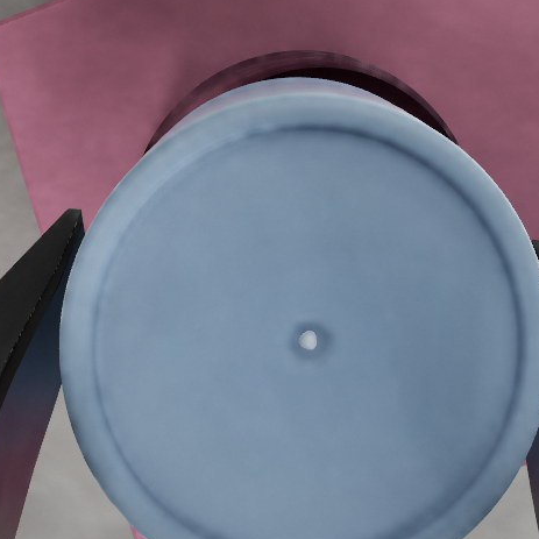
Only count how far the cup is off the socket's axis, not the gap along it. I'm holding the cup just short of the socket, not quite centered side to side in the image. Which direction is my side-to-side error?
Rightward.
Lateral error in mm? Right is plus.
1 mm
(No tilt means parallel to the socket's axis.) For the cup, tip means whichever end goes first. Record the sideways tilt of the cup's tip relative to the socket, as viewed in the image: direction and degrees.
Left, 9°
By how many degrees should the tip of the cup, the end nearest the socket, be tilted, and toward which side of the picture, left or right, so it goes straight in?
9° to the right
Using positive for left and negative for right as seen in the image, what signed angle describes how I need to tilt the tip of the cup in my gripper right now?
-9°
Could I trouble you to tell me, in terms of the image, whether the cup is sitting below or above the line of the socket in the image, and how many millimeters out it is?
Below, 7 mm
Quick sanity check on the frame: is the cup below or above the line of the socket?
Below
